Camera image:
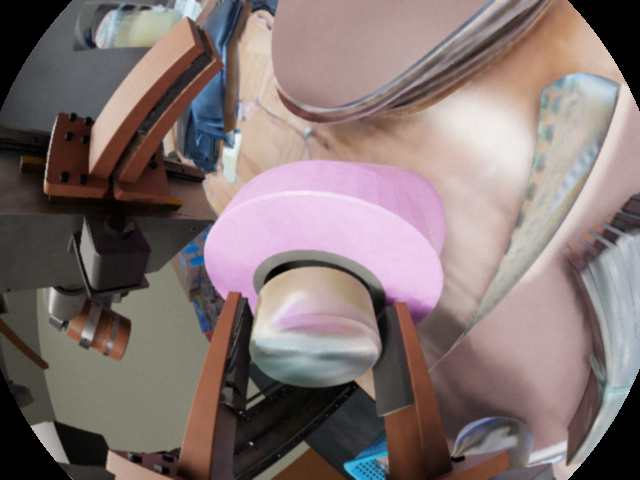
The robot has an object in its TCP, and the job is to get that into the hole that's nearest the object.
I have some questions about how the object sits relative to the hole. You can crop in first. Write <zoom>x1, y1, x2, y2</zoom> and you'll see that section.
<zoom>230, 190, 430, 390</zoom>
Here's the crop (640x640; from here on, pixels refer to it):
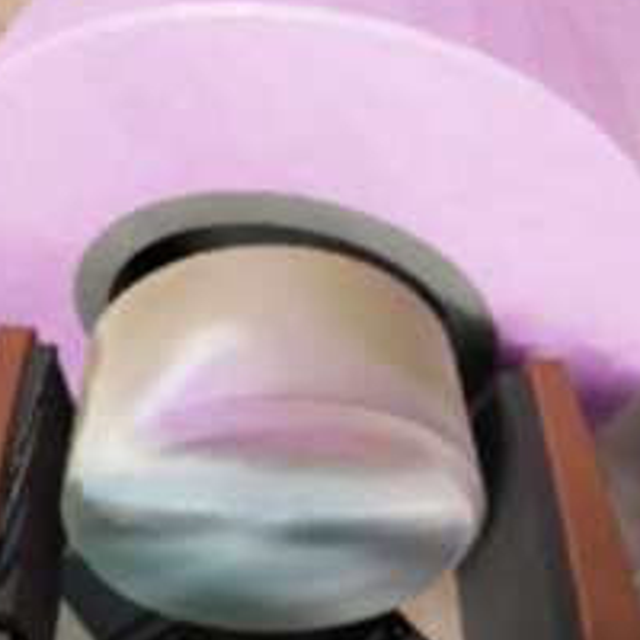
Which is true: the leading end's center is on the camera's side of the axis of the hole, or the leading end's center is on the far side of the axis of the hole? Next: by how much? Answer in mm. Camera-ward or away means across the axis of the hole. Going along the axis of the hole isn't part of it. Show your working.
Leading end at (269, 396), hole at (280, 349)
Gap along the axis ≈ 9.5 mm
Pushed straight in, it lands at (281, 335)
Its miss has a component of 13.9 px towards the camera
Scale that way ≈ 4.02 px/mm
Offset = 13.9 / 4.02 = 3.5 mm
So: 3.5 mm to the camera's side
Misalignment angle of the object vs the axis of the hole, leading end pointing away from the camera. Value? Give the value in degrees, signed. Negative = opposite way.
12
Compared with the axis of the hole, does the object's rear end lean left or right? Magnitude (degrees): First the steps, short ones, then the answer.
Leading end at (269, 396)
20 mm back along its center line: (273, 532)
If it were straight, that would be at (241, 544)
The difference has a component of 27.9 px right
At about 9.09 px/mm, that's 27.9 / 9.09 = 3.1 mm
Its rear end leans asin(3.1 / 20) = 9° that way, so its leading end points left
So: 9 degrees right
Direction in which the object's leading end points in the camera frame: [-0.03, -0.52, 0.85]
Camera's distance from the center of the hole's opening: 10.5 cm
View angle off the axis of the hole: 57 degrees
